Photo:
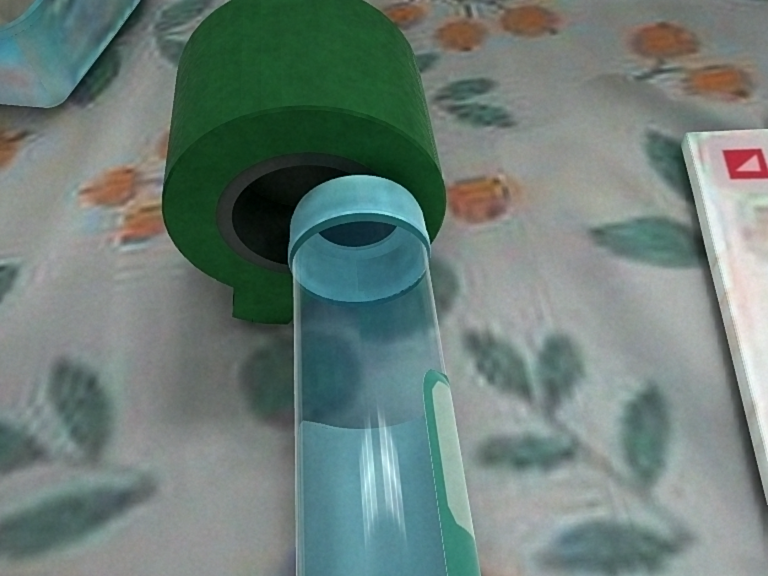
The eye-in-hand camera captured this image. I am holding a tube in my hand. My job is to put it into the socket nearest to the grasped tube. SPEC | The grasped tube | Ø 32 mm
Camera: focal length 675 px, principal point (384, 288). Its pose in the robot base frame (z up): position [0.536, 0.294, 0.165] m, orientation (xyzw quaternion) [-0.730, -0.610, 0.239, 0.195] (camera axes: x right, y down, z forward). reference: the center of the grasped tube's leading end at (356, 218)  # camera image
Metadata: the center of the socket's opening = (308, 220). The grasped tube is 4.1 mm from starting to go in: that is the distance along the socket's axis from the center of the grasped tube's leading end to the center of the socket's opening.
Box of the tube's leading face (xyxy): [292, 171, 419, 259]
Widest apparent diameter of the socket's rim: 150 px
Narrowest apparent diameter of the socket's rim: 101 px
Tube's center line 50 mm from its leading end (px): (373, 411)
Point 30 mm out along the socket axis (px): (313, 323)
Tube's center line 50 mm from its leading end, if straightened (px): (377, 412)
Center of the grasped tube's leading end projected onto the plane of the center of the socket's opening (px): (355, 206)
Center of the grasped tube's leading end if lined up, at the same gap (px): (308, 232)
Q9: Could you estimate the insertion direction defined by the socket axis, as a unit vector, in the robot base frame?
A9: [-1.00, 0.04, 0.00]
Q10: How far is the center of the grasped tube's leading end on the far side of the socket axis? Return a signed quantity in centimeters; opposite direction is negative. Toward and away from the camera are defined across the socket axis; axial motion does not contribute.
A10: -0.38
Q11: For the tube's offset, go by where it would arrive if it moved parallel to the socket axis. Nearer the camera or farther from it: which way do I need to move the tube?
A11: Farther from it.
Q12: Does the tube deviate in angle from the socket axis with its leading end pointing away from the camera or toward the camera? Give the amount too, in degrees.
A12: Away, 1 deg
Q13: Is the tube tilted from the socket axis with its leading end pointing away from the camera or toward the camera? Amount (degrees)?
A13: Away, 1 deg
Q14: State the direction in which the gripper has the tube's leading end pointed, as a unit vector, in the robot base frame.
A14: [-1.00, 0.05, -0.02]
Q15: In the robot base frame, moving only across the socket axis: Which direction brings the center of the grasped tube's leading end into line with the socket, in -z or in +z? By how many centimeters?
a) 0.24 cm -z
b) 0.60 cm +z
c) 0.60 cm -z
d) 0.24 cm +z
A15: a
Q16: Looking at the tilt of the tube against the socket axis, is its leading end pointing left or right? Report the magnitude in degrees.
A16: Right, 1 deg
